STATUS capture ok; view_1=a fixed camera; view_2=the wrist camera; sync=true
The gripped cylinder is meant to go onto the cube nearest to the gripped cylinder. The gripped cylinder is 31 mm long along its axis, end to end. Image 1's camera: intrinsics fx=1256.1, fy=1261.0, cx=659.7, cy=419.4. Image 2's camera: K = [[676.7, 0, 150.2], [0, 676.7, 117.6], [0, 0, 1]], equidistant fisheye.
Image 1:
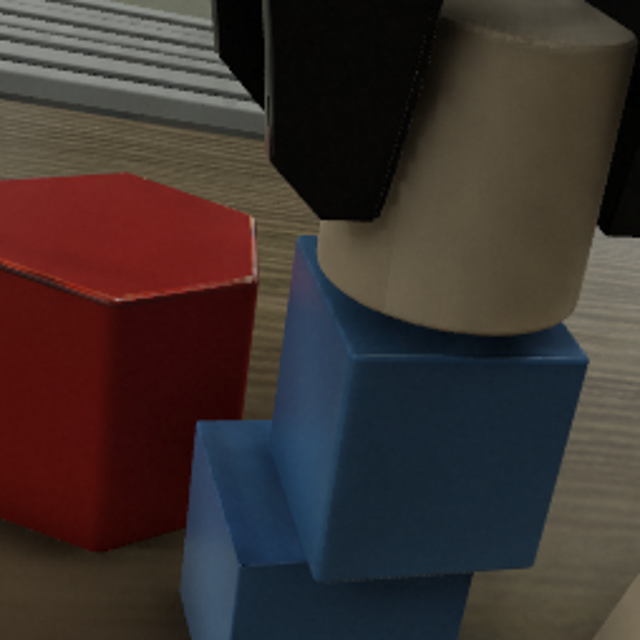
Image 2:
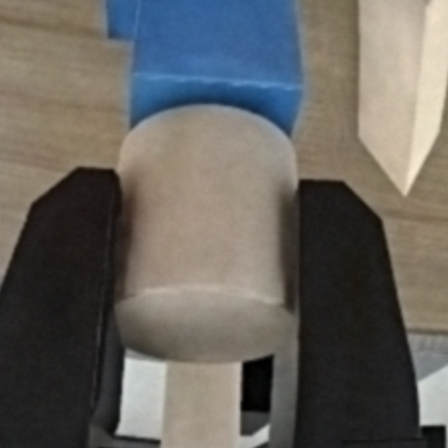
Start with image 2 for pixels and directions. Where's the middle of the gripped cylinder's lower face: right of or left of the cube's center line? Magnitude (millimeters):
0 mm

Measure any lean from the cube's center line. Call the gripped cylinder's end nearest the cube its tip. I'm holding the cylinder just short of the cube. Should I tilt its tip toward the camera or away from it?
Toward the camera.

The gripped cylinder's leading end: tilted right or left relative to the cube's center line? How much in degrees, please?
right, 0.2°

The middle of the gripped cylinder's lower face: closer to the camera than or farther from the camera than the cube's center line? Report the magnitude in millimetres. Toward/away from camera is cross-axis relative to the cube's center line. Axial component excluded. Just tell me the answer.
farther, 2 mm

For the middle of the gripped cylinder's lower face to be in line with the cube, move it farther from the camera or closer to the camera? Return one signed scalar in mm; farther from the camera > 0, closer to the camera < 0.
-2

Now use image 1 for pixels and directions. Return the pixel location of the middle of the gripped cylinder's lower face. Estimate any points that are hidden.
(449,277)

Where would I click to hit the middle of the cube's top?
(440,294)

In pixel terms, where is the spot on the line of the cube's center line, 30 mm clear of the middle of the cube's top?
(491,33)

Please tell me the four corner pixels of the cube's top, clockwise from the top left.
(293,231), (510,245), (595,360), (350,356)

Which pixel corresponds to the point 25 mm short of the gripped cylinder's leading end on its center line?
(489,55)

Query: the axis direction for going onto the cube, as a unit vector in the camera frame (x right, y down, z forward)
[-0.26, 0.84, 0.48]

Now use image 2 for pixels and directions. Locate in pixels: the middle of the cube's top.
(209,137)

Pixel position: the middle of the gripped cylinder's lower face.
(207,159)

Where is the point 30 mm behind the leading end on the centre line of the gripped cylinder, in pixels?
(200,328)

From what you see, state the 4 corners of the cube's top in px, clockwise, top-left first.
(127,74), (307,87), (275,188), (128,177)

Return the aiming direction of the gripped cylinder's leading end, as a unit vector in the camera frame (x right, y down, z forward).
[0.08, -0.77, 0.64]

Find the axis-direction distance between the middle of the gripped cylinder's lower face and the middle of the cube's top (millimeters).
3 mm

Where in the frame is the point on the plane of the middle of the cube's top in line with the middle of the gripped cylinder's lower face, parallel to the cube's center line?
(208,144)

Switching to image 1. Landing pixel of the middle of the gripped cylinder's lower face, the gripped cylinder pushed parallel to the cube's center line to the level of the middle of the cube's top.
(444,302)

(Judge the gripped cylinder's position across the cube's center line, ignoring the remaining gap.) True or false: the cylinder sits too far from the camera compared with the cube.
False
